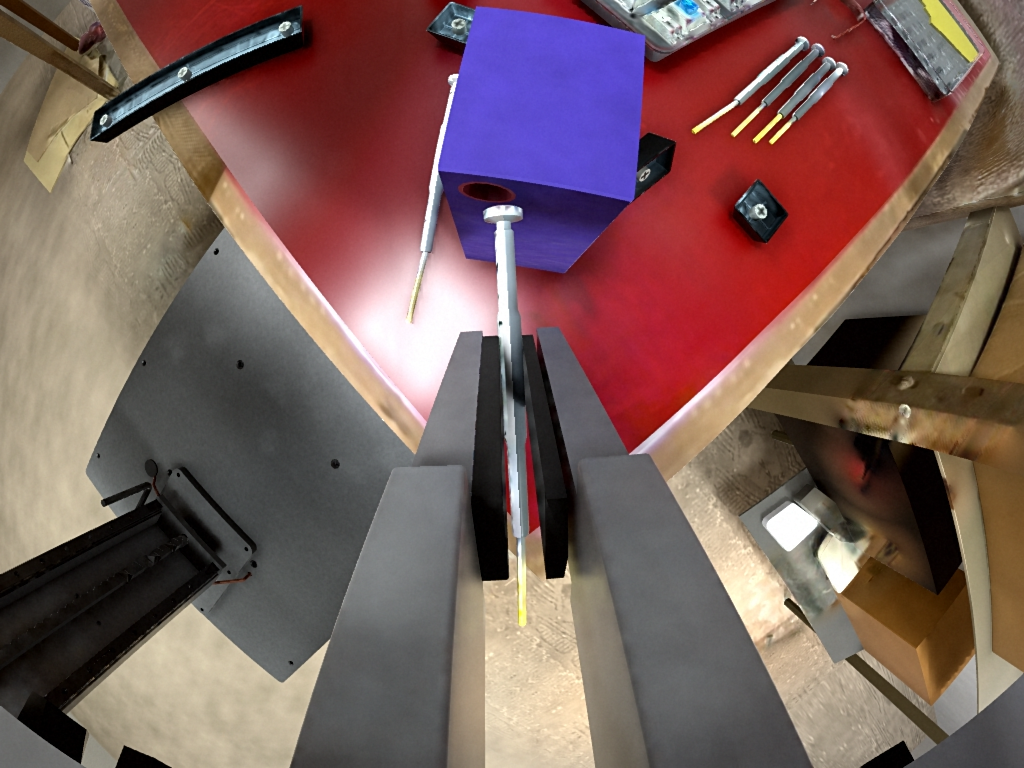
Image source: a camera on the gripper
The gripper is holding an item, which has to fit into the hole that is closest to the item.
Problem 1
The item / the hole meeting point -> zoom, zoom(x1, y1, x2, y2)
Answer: zoom(370, 140, 590, 360)
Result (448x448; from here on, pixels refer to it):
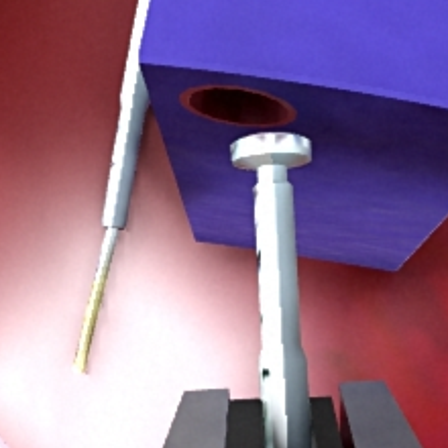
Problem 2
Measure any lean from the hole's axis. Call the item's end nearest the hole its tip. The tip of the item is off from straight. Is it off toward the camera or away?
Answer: toward
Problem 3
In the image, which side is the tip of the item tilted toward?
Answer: Left
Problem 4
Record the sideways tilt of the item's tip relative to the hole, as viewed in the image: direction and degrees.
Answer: Left, 11.6°
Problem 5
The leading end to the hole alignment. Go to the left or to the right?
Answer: Left
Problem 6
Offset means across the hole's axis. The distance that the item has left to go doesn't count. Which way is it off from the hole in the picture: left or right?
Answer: Right
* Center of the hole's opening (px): (237, 107)
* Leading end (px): (270, 140)
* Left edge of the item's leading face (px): (230, 141)
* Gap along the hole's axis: 3 mm
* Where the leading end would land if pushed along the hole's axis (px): (274, 112)
